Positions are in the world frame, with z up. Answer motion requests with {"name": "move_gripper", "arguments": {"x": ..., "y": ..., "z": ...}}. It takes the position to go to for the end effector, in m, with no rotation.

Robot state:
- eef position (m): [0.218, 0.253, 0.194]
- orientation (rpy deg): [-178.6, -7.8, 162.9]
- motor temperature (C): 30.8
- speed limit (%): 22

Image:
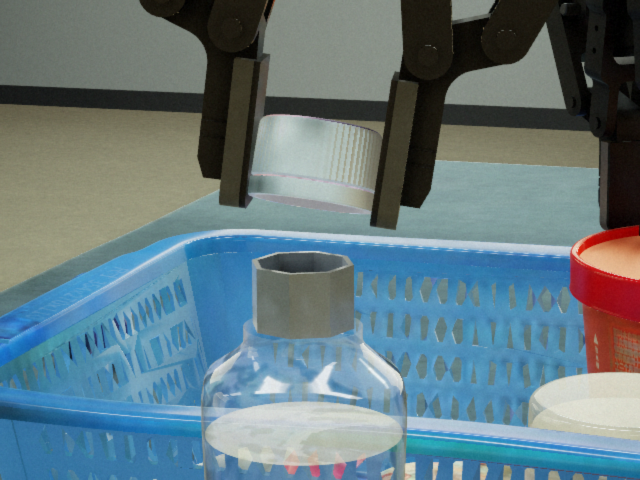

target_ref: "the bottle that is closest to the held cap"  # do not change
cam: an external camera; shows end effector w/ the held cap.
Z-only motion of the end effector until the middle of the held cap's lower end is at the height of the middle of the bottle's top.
{"name": "move_gripper", "arguments": {"x": 0.218, "y": 0.253, "z": 0.178}}
